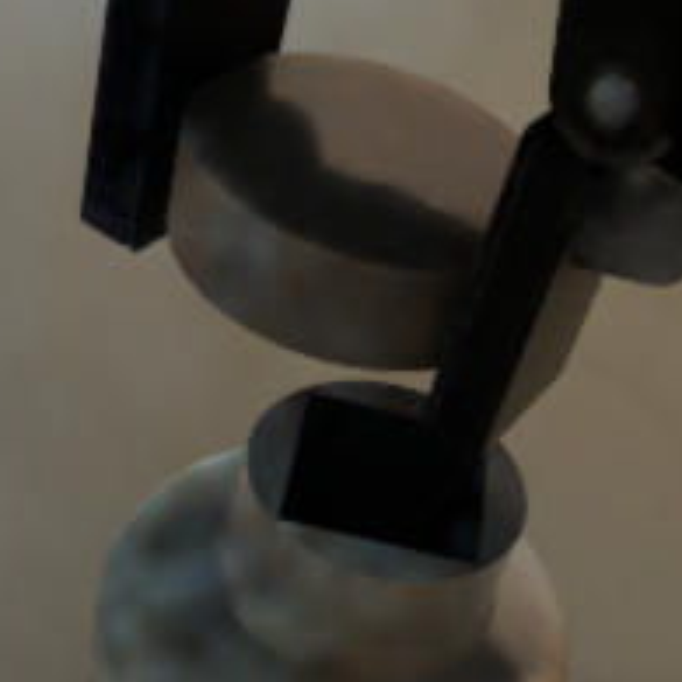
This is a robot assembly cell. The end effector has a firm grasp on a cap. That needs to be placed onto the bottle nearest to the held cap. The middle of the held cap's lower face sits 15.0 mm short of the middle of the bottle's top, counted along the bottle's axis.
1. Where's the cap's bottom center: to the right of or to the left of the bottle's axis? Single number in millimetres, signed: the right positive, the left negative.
-10.8
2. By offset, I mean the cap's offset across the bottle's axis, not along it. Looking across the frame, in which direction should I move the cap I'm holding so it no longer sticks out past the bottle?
To the right.
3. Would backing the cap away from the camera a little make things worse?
Yes
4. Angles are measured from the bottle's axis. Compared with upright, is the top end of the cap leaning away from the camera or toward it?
toward
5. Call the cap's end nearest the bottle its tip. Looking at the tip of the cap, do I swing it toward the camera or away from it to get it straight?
Toward
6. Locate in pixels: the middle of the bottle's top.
[391, 474]
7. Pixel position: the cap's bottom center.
[352, 250]
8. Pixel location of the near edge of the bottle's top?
[365, 576]
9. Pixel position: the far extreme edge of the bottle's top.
[412, 387]
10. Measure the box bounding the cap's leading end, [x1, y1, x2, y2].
[167, 146, 523, 371]
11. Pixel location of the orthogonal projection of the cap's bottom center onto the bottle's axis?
[425, 369]
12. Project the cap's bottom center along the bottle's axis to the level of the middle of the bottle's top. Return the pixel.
[324, 355]
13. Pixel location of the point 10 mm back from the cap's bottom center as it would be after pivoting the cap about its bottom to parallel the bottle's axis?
[373, 173]
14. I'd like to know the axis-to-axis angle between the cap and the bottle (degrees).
1.9°
